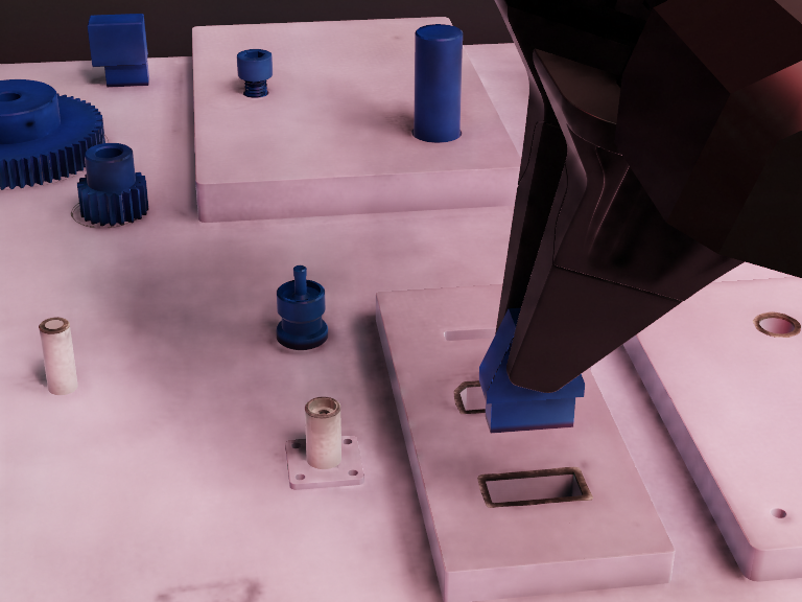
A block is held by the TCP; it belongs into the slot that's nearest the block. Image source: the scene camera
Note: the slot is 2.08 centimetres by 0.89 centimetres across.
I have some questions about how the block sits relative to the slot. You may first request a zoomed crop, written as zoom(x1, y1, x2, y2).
zoom(420, 360, 600, 540)
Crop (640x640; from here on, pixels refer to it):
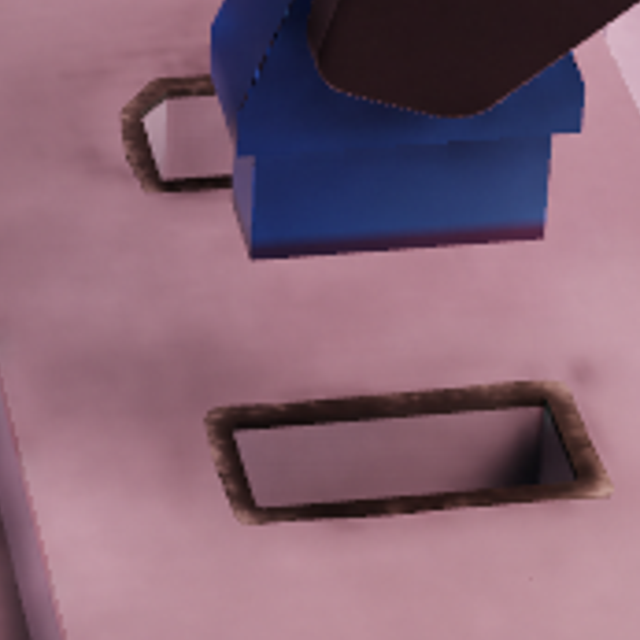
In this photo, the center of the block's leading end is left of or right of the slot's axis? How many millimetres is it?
left, 2.0 mm
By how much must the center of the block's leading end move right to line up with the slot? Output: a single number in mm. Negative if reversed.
2.0
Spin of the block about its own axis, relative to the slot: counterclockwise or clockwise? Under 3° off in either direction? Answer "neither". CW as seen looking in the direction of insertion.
neither
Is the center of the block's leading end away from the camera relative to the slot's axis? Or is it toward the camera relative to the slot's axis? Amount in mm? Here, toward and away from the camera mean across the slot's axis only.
away, 0.6 mm
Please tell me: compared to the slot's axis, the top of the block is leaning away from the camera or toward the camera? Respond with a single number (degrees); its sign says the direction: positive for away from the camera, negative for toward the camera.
0
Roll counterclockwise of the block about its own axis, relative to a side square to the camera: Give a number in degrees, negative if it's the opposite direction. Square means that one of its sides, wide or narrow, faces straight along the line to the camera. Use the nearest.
14
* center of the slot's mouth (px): (403, 452)
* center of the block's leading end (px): (386, 219)
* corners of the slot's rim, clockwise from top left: (228, 422), (547, 395), (582, 482), (255, 510)
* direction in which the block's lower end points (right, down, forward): [0.00, 0.86, 0.50]
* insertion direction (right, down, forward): [0.00, 0.86, 0.51]
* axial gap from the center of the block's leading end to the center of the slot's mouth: 17.4 mm
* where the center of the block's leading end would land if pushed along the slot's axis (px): (372, 443)
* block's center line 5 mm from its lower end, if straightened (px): (391, 152)
